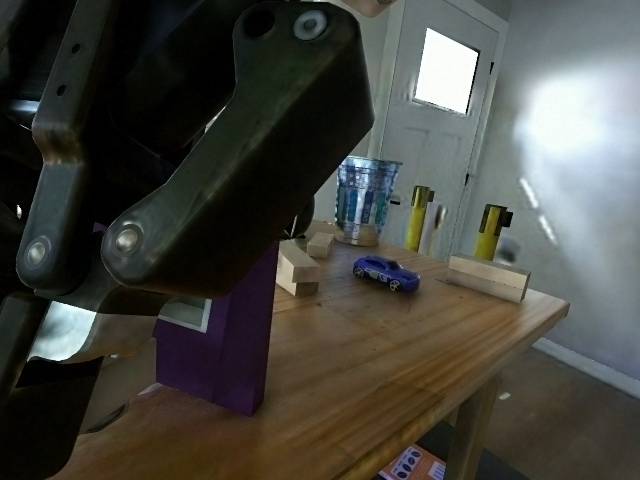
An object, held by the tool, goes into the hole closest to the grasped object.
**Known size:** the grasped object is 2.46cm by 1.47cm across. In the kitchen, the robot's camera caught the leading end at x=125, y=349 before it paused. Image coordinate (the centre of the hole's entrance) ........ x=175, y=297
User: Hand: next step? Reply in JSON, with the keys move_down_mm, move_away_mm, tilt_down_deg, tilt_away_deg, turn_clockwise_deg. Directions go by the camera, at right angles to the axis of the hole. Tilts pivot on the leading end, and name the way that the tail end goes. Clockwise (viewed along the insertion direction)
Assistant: {"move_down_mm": -12.7, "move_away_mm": -7.1, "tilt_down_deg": -9, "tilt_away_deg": -5, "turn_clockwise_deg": 1}
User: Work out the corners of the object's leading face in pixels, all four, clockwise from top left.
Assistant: x=95, y=318, x=157, y=338, x=156, y=382, x=96, y=360
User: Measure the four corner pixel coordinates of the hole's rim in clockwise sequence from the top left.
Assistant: x=150, y=268, x=208, y=283, x=200, y=327, x=143, y=309
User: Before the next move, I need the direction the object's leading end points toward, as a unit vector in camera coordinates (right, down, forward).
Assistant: [0.33, -0.16, 0.93]
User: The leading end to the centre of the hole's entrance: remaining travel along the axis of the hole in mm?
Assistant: 18.0 mm
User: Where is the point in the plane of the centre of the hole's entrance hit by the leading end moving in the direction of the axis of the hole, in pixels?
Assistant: x=166, y=335
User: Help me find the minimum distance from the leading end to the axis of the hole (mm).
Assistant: 14.6 mm
